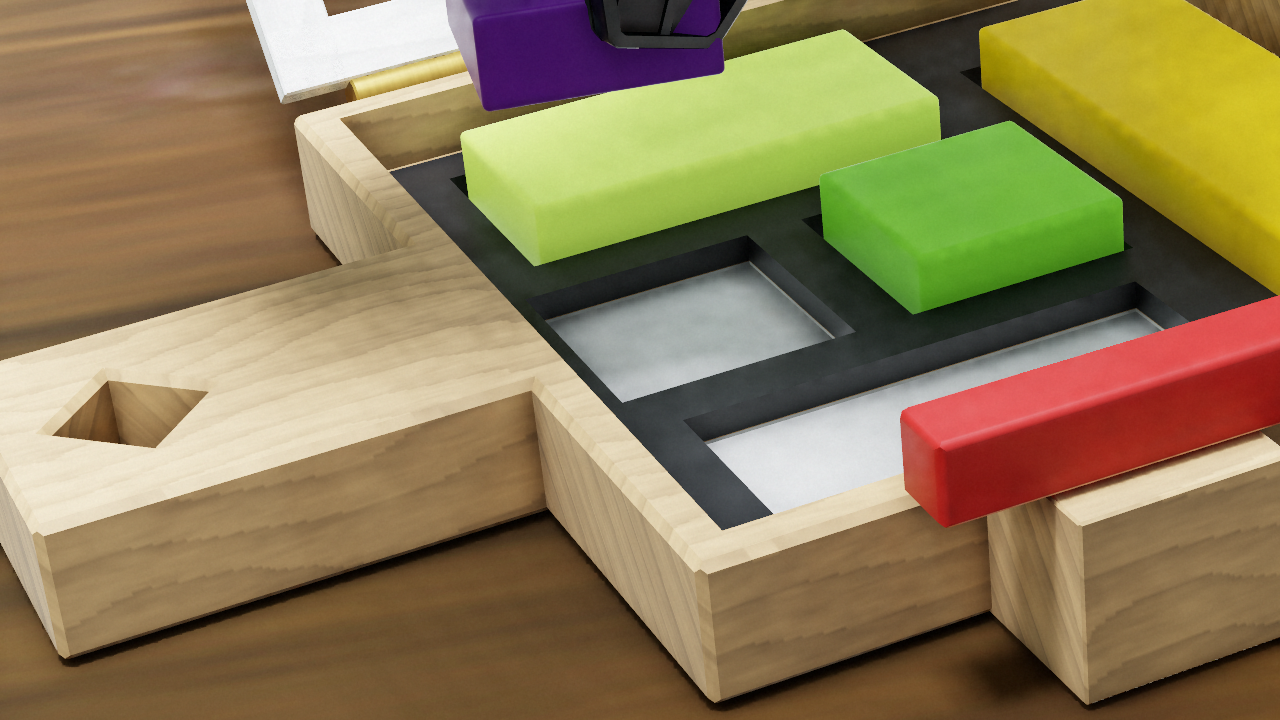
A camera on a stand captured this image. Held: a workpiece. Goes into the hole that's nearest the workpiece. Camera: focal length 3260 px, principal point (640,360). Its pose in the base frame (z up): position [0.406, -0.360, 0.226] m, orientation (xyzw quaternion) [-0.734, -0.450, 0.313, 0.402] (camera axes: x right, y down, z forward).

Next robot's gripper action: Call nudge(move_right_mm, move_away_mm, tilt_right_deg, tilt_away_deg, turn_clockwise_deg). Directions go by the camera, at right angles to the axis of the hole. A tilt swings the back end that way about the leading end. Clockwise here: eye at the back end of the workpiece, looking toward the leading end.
nudge(8.6, -1.7, -1, -1, -12)
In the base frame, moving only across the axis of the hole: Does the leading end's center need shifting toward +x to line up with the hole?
yes
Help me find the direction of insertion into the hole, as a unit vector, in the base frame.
[0.00, 0.00, -1.00]
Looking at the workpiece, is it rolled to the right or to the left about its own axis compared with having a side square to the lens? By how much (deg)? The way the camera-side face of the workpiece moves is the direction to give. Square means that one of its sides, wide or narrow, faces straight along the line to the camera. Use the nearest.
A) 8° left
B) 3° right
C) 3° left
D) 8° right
D
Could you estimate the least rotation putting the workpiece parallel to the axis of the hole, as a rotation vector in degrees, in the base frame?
[1, 1, 0]
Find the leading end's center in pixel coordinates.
(583,50)
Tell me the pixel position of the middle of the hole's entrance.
(687,315)
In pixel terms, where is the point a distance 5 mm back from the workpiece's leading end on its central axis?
(579,9)
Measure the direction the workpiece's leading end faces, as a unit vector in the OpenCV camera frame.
[0.09, 0.88, 0.46]
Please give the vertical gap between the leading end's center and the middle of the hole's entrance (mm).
34.4 mm
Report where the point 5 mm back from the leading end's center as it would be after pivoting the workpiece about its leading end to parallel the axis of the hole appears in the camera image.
(578,9)
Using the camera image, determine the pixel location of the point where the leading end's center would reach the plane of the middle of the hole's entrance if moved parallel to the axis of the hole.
(614,316)
